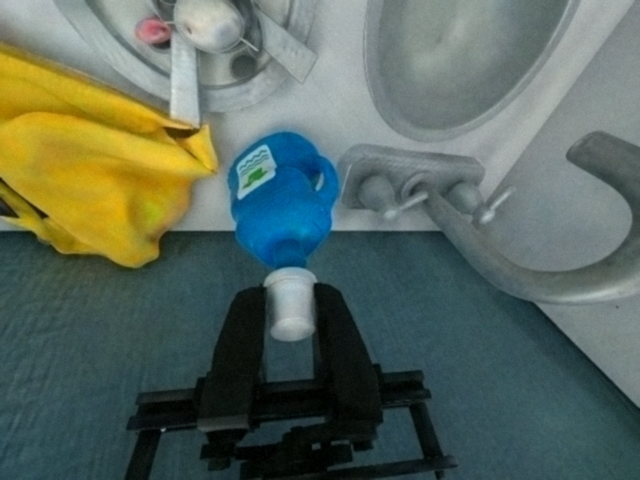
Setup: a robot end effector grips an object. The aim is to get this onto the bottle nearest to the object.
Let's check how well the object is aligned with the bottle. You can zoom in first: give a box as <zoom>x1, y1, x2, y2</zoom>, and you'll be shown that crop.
<zoom>210, 210, 350, 350</zoom>
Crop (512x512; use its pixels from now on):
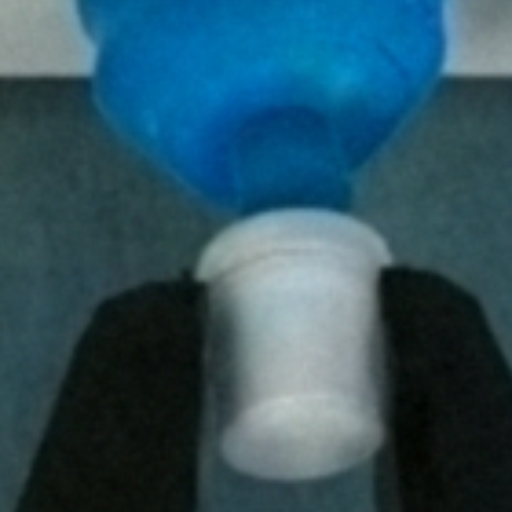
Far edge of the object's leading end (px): [305, 321]
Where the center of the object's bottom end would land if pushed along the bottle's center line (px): [286, 221]
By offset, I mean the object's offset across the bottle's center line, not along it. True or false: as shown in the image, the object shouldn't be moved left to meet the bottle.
True
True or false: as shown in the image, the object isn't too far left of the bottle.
False
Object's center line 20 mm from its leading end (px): [301, 410]
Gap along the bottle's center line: 0.0081 m
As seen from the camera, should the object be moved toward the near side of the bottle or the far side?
near
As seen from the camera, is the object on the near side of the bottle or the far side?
far
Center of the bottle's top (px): [297, 207]
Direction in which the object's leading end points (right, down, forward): [-0.12, -0.68, 0.72]
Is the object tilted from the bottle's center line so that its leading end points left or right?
Right
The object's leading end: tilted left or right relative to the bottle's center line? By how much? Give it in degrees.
Right, 6°
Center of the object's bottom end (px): [295, 268]
